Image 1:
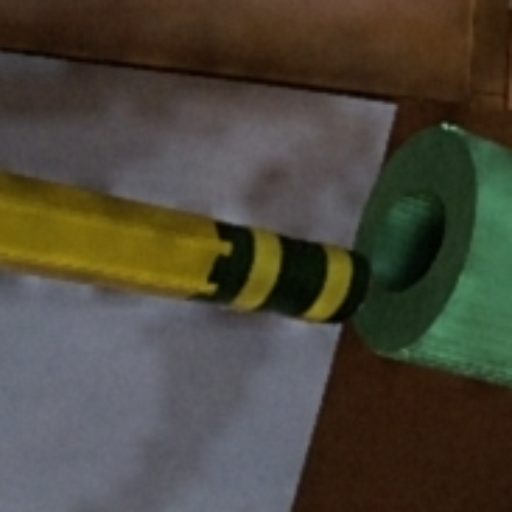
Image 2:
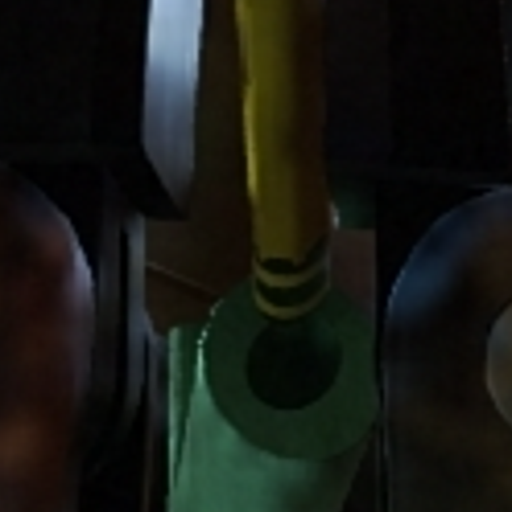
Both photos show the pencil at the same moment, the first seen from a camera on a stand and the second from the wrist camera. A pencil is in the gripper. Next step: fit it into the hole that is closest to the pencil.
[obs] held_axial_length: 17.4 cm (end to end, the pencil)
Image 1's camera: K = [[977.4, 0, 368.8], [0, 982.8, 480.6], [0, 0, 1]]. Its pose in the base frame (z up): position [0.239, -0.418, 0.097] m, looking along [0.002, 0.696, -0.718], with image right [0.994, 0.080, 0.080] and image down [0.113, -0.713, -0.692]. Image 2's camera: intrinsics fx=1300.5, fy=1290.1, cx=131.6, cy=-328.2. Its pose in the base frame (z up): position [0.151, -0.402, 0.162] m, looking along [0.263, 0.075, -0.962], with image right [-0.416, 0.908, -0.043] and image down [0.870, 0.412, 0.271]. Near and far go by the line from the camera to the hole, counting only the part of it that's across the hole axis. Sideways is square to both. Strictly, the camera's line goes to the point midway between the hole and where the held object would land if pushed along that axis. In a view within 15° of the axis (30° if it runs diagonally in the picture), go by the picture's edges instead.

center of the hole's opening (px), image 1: (406, 241)
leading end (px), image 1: (354, 287)
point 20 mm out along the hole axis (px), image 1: (174, 166)
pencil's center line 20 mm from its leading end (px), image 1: (129, 244)
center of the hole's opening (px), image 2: (293, 360)
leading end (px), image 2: (295, 297)
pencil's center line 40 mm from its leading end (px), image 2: (288, 73)
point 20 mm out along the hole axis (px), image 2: (320, 265)
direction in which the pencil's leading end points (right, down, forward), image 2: [0.09, 0.78, 0.62]
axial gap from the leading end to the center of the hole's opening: 0.0021 m
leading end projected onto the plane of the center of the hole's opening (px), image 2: (293, 306)
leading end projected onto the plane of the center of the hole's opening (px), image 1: (376, 293)
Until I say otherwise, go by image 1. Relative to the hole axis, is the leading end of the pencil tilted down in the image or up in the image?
up
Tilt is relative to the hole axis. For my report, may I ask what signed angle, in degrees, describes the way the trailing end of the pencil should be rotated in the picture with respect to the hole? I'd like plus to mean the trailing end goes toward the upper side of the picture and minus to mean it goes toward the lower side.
+4°
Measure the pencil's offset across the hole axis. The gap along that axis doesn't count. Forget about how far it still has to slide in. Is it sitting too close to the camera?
No
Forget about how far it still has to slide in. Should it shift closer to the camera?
Yes
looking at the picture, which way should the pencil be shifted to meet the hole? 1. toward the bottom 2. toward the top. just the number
2
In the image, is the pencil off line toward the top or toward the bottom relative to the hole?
Toward the bottom
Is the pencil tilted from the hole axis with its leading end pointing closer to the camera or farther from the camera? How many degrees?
farther, 7 degrees
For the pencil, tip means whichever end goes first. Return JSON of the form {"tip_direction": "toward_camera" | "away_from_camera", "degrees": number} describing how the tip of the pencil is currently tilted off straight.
{"tip_direction": "away_from_camera", "degrees": 7}
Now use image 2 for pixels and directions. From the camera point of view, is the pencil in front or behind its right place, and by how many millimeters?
Behind, 5.2 mm
